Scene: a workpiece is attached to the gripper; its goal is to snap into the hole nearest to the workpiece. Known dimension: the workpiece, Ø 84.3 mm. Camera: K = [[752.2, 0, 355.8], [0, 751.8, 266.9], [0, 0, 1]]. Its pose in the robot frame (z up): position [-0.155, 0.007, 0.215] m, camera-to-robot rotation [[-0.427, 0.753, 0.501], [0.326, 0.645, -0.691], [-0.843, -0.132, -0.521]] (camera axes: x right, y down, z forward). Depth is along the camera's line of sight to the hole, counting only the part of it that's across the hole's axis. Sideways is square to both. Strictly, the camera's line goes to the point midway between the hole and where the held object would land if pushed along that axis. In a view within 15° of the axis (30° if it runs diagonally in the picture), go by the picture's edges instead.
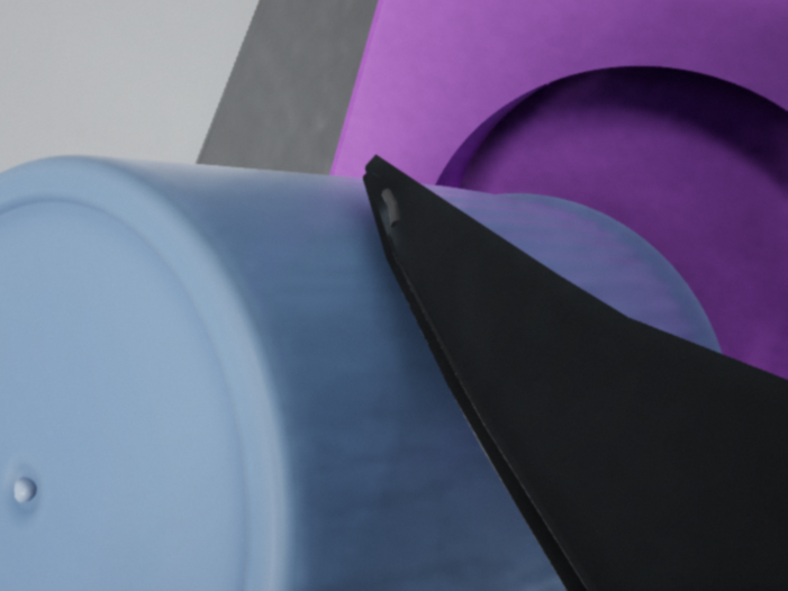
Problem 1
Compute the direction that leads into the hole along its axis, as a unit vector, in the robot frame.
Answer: [0.00, -0.63, -0.78]
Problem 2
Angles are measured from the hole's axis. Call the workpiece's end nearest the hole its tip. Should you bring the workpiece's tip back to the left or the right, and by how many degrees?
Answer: The left, 14.5°
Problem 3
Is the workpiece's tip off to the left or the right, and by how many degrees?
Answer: The right, 14.5°
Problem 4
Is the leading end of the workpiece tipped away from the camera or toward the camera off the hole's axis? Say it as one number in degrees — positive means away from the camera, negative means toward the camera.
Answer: 17.2
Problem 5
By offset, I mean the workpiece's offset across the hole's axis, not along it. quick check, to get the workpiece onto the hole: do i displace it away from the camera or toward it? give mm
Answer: toward the camera, 25.4 mm
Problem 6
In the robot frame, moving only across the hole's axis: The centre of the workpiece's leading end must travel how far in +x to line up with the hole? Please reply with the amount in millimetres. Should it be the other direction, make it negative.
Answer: -26.5
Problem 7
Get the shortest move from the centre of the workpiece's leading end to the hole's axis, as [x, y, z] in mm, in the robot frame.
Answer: [-26.5, 4.6, -3.7]
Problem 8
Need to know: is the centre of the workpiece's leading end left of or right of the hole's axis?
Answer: left
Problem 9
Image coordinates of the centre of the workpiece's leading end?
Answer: (502, 399)
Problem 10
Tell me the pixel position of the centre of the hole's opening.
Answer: (620, 291)
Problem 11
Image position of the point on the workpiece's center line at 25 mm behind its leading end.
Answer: (449, 410)
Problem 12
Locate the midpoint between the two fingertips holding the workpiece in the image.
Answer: (207, 398)
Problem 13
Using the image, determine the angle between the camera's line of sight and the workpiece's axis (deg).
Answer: 22.1
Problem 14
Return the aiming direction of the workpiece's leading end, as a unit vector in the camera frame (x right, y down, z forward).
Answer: [0.54, 0.07, 0.84]
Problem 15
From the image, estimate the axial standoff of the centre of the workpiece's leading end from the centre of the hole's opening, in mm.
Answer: 18.2
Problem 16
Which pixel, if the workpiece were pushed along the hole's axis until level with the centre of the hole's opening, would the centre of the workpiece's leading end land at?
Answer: (526, 363)
